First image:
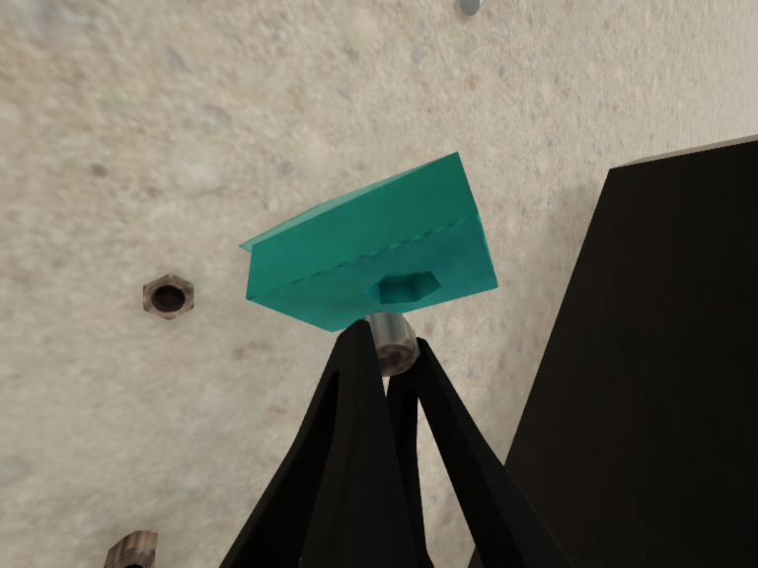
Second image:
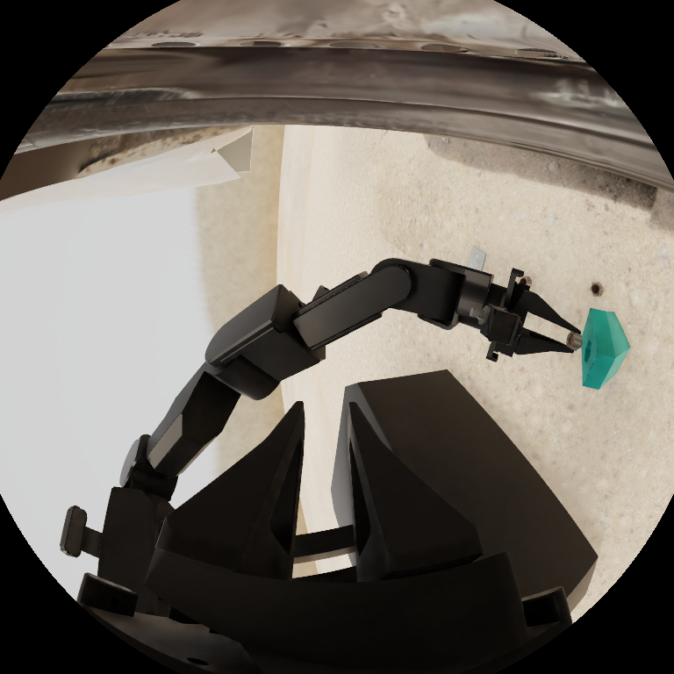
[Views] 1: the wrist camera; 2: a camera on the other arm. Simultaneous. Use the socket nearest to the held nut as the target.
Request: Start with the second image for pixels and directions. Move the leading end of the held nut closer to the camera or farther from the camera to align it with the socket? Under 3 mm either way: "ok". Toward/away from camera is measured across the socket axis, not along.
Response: closer
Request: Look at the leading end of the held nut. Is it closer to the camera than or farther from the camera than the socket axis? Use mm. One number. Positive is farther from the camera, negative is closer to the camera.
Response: 6.1
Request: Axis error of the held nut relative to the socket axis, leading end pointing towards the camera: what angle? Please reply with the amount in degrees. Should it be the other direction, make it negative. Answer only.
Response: -19
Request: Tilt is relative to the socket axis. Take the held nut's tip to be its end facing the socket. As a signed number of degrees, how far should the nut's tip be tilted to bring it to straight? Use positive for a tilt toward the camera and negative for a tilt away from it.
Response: +19°
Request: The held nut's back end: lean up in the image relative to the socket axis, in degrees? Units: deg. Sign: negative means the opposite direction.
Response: 6
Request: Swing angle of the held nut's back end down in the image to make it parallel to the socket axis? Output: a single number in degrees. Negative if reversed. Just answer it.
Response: 6
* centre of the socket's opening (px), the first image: (403, 289)
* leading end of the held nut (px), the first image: (380, 322)
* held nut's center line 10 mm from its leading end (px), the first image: (384, 346)
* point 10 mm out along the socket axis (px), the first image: (407, 315)
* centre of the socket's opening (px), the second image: (587, 351)
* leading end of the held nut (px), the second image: (580, 342)
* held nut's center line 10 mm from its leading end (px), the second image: (573, 340)
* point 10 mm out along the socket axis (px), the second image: (580, 350)
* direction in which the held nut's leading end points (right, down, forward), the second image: [0.90, 0.28, -0.34]
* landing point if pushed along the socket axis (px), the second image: (587, 344)
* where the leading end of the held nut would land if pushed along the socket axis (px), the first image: (377, 294)
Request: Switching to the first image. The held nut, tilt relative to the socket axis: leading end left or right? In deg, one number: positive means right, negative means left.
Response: -3
